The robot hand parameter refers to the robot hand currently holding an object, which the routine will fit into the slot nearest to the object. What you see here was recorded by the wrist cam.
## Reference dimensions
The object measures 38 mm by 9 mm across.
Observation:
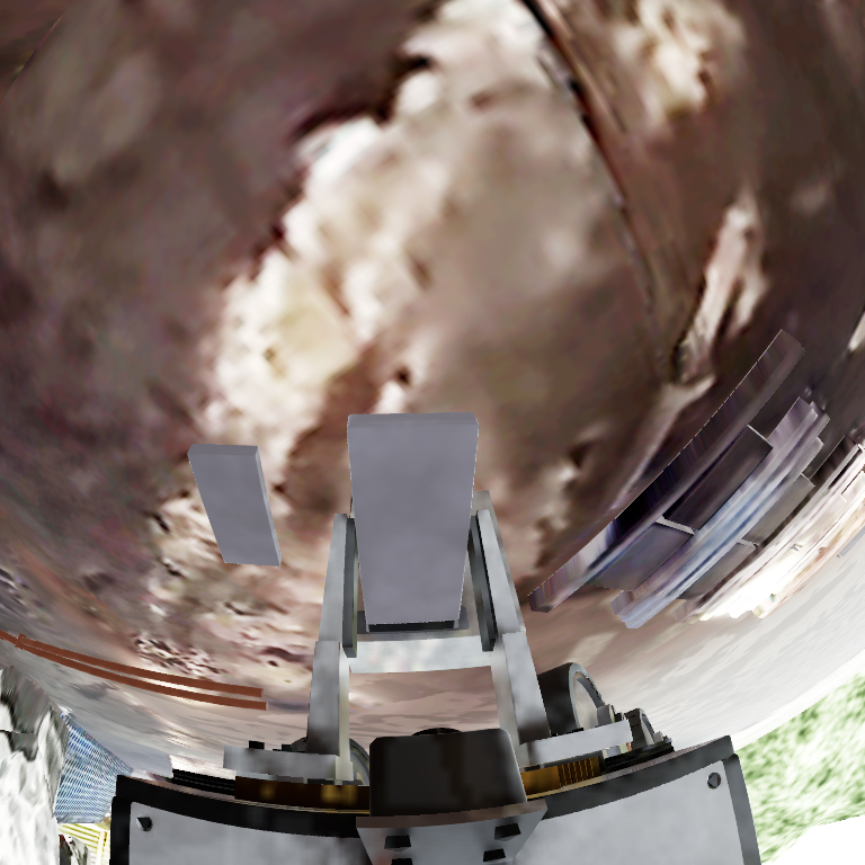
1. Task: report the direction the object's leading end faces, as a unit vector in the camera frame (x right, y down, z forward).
[-0.03, 0.88, 0.47]
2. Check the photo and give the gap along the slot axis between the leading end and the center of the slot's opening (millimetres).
4
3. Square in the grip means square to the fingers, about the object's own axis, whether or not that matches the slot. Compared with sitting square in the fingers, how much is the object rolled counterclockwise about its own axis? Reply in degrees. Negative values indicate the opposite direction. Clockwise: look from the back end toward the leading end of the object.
+1
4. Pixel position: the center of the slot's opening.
[412, 620]
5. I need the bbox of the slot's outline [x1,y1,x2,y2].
[366, 608, 459, 632]
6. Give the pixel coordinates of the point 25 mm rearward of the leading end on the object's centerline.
[412, 575]
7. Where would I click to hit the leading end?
[412, 615]
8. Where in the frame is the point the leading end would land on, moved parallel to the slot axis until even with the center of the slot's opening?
[412, 619]
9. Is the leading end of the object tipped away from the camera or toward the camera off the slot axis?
Toward
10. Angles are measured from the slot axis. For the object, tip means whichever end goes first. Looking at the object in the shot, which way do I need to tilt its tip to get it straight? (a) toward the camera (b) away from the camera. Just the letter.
b
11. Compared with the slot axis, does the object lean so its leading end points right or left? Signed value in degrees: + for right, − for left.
0
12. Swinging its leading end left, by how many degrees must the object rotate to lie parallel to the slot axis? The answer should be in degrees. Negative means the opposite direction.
0
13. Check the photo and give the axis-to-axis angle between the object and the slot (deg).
8
